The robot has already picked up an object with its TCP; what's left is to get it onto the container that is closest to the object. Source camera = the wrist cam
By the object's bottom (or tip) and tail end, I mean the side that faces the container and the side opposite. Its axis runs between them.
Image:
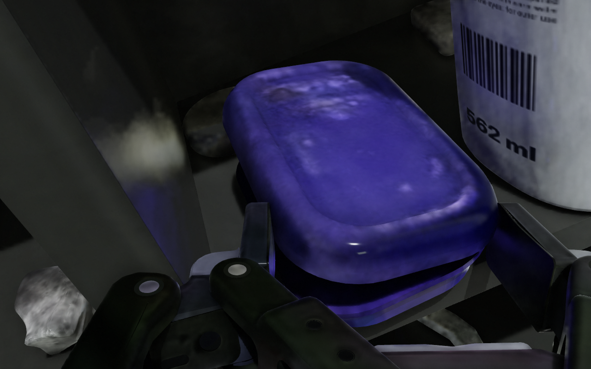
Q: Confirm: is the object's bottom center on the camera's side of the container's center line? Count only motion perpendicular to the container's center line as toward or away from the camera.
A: yes
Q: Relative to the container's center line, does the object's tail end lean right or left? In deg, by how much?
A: right, 16°
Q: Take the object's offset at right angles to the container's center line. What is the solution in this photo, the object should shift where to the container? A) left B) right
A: A
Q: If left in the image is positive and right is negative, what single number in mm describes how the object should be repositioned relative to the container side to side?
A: +3.0 mm
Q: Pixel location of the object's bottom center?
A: [344, 156]
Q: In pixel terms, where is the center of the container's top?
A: [344, 187]
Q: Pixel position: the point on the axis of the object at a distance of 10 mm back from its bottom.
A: [347, 133]
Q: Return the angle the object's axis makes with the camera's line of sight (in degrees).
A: 53°
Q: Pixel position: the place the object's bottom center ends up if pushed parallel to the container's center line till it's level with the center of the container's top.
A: [354, 192]
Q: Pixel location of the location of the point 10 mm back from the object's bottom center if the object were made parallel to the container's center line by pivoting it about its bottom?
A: [339, 134]
